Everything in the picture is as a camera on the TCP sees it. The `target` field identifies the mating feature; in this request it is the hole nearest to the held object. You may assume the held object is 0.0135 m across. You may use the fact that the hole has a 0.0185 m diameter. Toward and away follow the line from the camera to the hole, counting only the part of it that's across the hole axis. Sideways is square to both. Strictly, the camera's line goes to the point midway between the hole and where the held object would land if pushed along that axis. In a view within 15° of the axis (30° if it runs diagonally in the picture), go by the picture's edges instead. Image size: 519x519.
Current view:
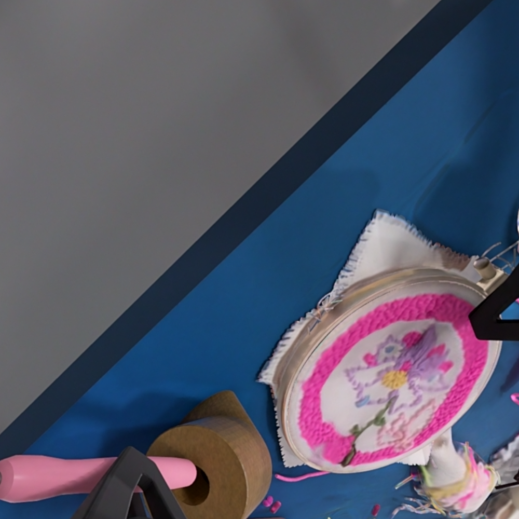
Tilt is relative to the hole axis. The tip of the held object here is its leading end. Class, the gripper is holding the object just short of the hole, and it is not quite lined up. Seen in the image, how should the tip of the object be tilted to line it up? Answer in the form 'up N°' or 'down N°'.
up 13°
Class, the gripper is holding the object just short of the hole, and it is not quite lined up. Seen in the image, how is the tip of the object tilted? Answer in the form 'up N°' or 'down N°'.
down 13°
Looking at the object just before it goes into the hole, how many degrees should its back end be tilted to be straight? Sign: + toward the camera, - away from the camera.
+3°
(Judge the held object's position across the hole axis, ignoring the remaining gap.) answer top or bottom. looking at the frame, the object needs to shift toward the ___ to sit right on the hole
bottom
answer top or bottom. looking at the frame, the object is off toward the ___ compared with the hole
top
